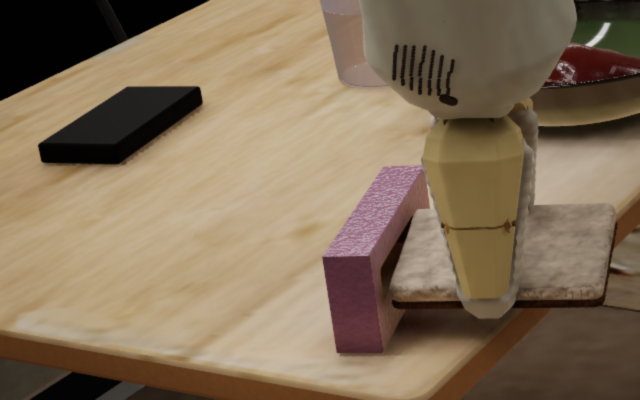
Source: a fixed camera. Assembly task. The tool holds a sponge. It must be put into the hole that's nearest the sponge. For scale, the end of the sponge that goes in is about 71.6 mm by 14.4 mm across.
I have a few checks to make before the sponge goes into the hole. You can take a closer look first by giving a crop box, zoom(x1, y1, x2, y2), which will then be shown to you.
zoom(310, 70, 640, 400)
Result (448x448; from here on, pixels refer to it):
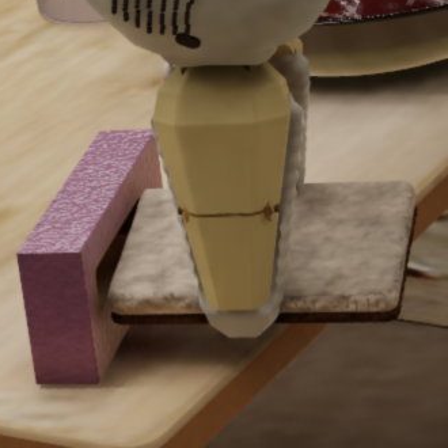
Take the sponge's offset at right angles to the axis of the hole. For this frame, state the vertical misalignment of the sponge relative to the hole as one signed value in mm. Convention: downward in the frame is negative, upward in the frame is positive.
-1 mm
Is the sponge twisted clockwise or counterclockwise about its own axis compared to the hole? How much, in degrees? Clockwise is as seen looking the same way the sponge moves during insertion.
12° counterclockwise
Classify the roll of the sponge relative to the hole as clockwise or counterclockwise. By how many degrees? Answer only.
12° counterclockwise
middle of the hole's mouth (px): (121, 250)
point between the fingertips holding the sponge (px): (268, 264)
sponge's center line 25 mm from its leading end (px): (189, 253)
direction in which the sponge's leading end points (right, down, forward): [-0.95, 0.03, 0.30]
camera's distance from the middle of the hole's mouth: 85.2 cm
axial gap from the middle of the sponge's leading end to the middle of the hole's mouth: 2 mm
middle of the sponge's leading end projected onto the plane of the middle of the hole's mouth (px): (119, 254)
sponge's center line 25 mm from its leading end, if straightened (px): (189, 253)
